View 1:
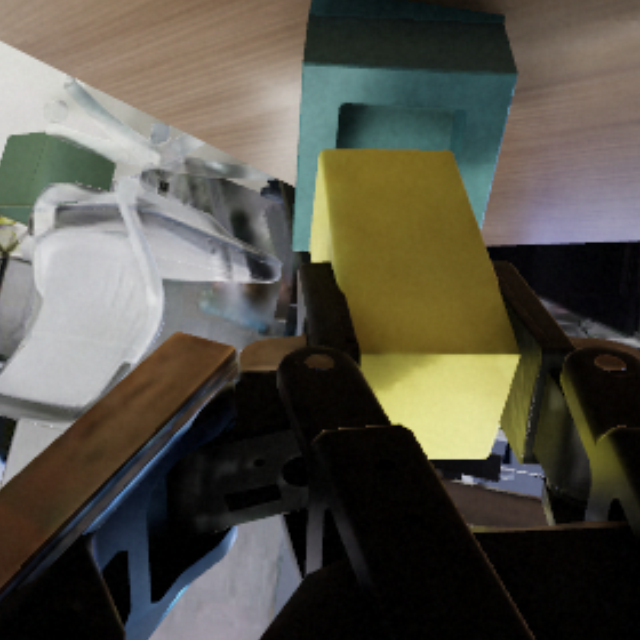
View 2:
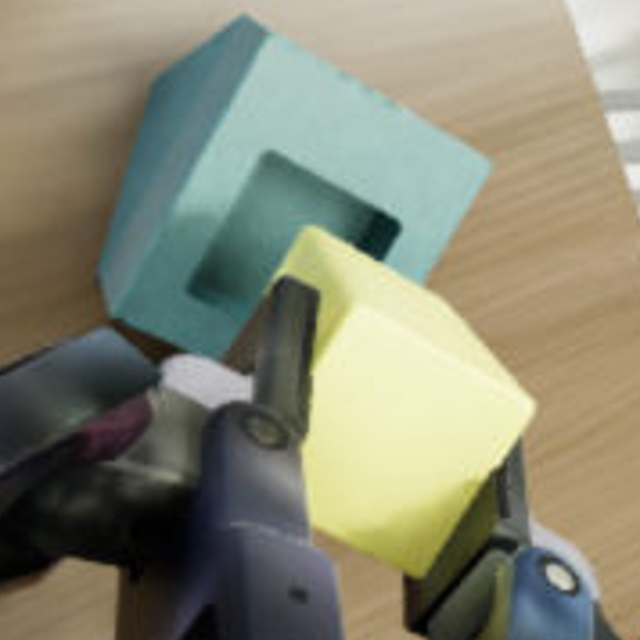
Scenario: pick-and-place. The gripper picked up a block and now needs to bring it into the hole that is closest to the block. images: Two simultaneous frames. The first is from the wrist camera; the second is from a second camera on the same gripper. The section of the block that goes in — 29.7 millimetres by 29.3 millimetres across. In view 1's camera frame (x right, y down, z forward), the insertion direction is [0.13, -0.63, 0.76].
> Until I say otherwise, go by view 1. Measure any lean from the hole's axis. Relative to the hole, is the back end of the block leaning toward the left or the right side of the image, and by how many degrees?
Toward the right side, 7 degrees

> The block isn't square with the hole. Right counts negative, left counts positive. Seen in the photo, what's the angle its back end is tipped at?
-7°

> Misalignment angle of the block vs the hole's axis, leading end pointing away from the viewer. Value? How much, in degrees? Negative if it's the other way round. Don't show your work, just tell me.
-2

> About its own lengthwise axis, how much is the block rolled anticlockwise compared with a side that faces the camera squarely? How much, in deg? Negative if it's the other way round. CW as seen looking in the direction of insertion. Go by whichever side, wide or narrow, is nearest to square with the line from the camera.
-17

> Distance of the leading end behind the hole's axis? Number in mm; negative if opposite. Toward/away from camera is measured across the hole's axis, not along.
-5.7

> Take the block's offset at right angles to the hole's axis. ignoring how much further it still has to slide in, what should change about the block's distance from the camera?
make it farther

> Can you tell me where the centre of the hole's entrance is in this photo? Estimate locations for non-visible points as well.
[395, 159]

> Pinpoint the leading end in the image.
[377, 201]

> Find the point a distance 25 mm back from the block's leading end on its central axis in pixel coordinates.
[394, 277]

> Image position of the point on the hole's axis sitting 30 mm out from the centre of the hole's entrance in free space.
[399, 233]

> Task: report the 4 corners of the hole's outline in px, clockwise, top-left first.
[339, 102], [468, 109], [447, 212], [330, 203]

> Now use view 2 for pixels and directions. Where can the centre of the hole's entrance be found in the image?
[295, 258]

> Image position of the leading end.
[335, 336]

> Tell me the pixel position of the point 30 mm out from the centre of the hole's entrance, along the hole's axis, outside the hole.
[330, 306]

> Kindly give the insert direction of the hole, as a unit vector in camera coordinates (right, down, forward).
[-0.25, -0.37, 0.90]

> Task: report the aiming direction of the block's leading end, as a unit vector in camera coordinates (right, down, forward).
[-0.15, -0.30, 0.94]

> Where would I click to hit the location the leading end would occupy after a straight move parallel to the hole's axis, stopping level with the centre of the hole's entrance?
[306, 293]

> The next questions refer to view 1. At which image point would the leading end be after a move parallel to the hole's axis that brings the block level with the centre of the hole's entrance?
[376, 141]

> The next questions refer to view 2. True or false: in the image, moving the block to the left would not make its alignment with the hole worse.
True

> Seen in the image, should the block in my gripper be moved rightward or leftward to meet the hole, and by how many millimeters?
Leftward, 1.9 mm
